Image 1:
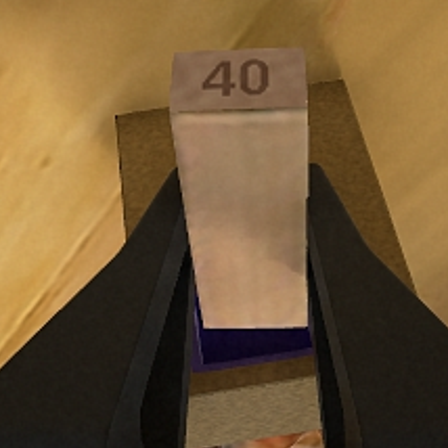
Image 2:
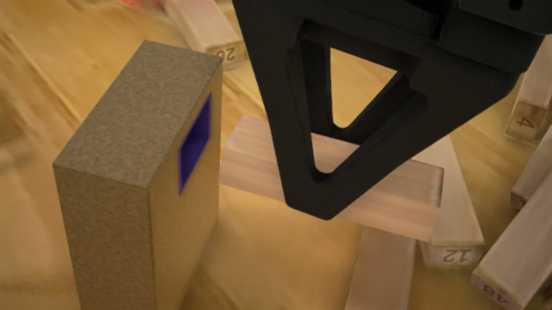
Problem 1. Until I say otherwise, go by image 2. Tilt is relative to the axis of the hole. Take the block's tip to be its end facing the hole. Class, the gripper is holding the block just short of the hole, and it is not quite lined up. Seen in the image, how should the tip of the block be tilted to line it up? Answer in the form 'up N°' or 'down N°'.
down 2°
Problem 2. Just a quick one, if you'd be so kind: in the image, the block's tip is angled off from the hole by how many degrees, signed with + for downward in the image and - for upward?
-2°
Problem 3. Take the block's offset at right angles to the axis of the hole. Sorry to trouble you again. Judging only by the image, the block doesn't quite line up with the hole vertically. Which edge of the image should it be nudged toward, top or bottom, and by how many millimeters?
Bottom, 1.0 mm
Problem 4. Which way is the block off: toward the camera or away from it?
Toward the camera, 1.8 mm.
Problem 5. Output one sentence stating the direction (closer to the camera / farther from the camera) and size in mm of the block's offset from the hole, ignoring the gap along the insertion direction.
The block is 1.8 mm closer to the camera.
